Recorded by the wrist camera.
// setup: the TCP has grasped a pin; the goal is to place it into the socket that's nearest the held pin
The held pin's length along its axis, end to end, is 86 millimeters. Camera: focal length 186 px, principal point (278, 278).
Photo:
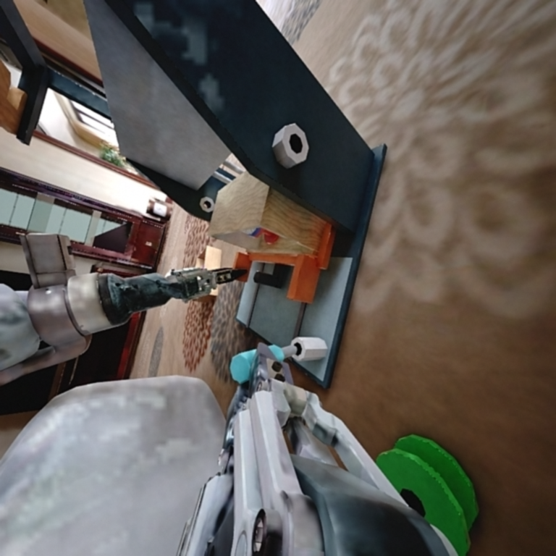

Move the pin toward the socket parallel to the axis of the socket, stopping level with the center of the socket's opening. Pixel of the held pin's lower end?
(298, 349)
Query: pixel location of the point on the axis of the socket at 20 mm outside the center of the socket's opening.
(283, 349)
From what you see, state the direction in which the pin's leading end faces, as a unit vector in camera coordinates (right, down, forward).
[0.50, 0.18, 0.85]
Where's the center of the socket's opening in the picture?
(297, 348)
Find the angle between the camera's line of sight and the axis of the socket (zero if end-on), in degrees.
45
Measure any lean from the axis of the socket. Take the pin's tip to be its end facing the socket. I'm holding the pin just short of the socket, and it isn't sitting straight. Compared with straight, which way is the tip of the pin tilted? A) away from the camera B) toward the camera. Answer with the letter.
A
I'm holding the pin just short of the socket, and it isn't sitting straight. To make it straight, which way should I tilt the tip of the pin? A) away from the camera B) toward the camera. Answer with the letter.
B
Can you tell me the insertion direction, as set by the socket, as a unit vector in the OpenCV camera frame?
[0.78, 0.21, 0.60]
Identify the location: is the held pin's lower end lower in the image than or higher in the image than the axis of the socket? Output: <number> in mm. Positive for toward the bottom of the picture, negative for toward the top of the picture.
0.1
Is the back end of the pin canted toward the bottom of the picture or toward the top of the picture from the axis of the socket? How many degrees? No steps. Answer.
7 degrees down
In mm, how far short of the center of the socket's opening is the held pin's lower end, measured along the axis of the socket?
5.2 mm
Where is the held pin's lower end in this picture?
(295, 349)
